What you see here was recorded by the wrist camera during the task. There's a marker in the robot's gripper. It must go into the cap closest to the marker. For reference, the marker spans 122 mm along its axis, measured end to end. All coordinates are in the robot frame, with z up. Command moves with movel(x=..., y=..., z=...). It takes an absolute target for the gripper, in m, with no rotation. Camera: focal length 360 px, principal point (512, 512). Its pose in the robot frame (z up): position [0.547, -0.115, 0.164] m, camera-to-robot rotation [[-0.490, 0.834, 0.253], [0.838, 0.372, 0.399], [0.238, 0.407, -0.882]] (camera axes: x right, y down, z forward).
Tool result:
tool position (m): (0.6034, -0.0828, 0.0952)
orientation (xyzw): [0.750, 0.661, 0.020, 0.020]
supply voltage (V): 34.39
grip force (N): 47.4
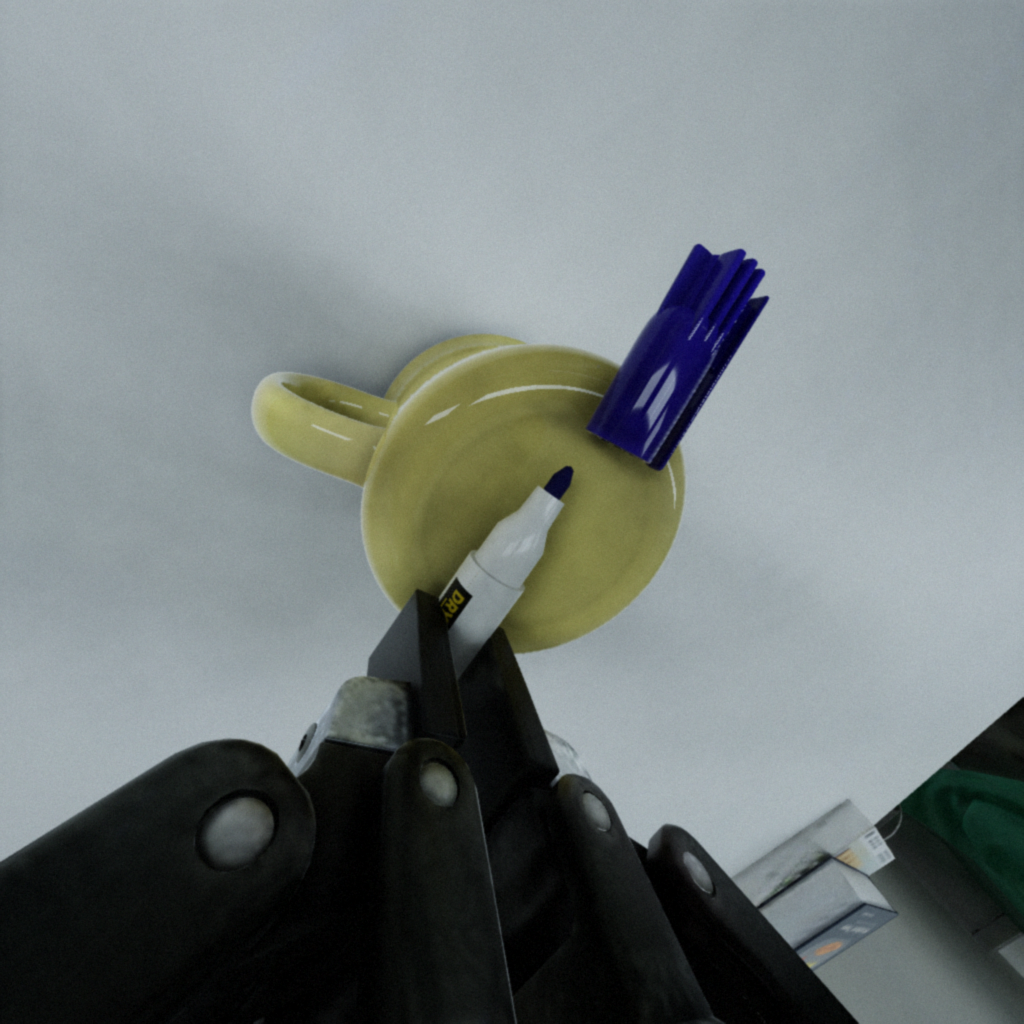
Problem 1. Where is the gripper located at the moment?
(0.6034, -0.0828, 0.0952)
